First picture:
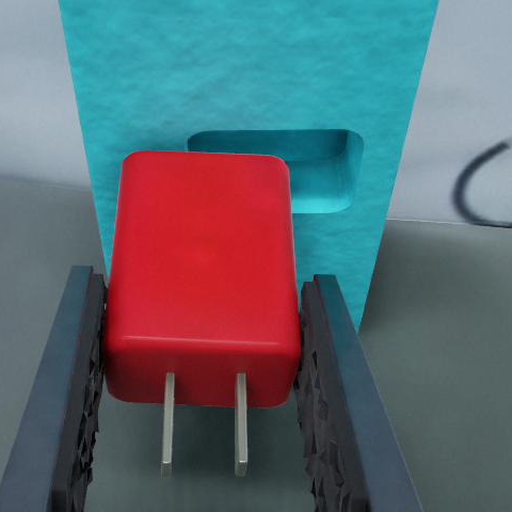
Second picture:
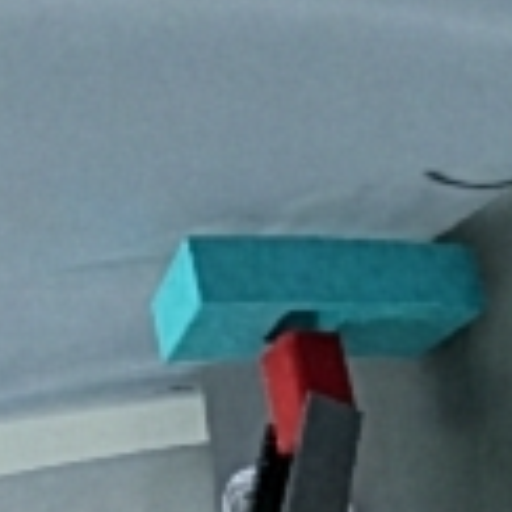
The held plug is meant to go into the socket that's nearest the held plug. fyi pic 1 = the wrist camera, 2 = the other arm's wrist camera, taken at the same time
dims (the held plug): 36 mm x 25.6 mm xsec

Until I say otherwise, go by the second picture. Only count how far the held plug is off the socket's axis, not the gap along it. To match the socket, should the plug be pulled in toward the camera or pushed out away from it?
Pulled in
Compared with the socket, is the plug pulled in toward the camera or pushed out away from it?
Pushed out
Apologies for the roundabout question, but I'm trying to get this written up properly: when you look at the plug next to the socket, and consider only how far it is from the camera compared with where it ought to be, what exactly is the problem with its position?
It's too far from the camera
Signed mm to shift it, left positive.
-4.1 mm
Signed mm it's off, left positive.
4.1 mm
